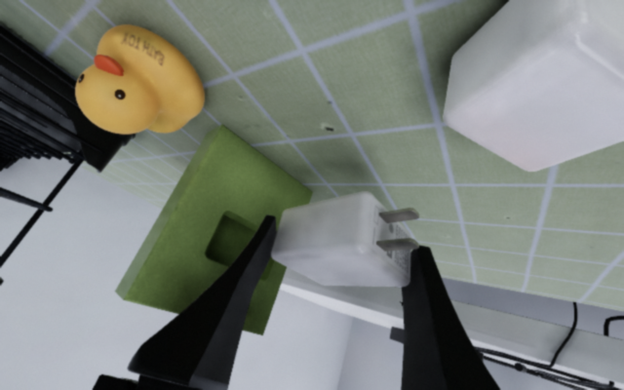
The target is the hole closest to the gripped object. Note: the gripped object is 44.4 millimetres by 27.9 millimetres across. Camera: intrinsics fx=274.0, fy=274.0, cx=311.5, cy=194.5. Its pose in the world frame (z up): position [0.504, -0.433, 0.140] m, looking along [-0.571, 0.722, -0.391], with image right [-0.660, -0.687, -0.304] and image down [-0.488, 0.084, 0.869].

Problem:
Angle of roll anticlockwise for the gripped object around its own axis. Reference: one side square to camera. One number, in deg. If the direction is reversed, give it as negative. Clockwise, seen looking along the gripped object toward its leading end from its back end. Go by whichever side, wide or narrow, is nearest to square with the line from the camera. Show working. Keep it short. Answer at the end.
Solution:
Across its leading end, its midline runs from [296, 272] to [307, 227]
Square to the camera, that would run from [304, 273] to [300, 224]
So it's rolled about 26° clockwise
Final answer: -26
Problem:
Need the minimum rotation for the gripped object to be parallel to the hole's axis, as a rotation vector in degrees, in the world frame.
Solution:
[-9, 0, 2]
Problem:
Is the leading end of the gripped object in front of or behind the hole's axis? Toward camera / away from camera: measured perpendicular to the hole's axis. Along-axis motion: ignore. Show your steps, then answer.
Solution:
Leading end at [302, 248], hole at [246, 246]
Gap along the axis ≈ 36.1 mm
Pushed straight in, it lands at [265, 245]
Its miss has a component of 17.9 px away from the viewer
Scale that way ≈ 1.37 px/mm
Offset = 17.9 / 1.37 = 13.1 mm
Final answer: Behind
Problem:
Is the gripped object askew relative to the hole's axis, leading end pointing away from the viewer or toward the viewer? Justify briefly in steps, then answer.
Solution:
If it were straight, the gripped object would be seen about 42° from end-on
It's seen about 47° from end-on
Its back end leans 47 - 42 = 5° away from the viewer, so its leading end points toward the viewer
Final answer: Toward
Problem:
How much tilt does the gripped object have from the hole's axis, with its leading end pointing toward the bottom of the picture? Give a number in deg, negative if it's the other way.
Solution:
+8
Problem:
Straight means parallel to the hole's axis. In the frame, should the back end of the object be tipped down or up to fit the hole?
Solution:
down
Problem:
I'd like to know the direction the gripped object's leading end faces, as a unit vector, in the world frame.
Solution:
[0.04, 0.99, 0.15]
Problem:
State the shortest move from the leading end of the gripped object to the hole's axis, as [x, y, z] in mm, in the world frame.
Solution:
[11.9, 0.0, 5.7]
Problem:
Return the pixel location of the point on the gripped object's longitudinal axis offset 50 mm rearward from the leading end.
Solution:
[386, 240]
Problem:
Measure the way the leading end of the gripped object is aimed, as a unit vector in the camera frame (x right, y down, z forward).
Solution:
[-0.75, 0.19, 0.63]
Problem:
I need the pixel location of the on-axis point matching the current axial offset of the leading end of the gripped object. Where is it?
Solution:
[283, 250]
